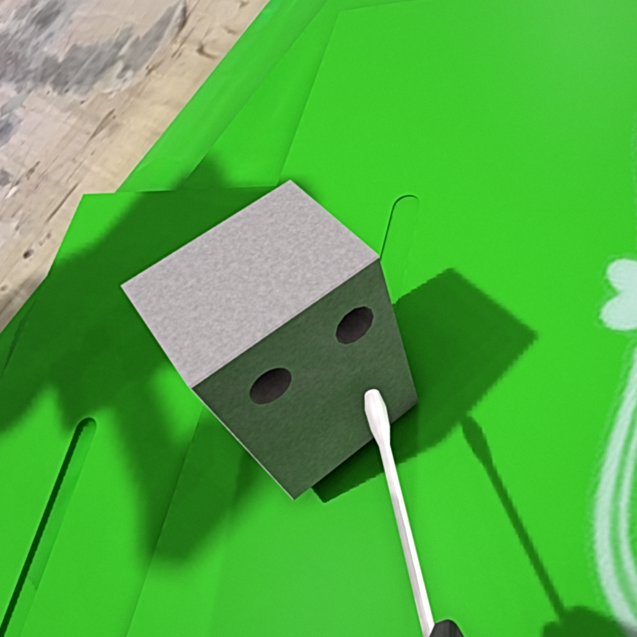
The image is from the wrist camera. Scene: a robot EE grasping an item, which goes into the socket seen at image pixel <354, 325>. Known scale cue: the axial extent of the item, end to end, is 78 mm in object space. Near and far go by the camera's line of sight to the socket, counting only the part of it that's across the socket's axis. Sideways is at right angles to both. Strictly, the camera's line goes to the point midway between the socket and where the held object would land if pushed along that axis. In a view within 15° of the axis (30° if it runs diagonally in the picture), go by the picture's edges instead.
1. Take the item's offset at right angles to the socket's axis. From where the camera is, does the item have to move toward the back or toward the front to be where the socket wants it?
front

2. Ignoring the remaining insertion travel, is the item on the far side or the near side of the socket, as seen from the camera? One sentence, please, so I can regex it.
It is on the far side.

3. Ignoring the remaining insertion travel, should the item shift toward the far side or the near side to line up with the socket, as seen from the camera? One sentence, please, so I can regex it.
It should shift toward the near side.

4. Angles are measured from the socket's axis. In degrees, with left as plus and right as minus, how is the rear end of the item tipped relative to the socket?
+23°

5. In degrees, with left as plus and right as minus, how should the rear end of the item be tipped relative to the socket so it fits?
-23°

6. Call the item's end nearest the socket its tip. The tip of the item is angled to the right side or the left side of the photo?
It is angled to the right side.
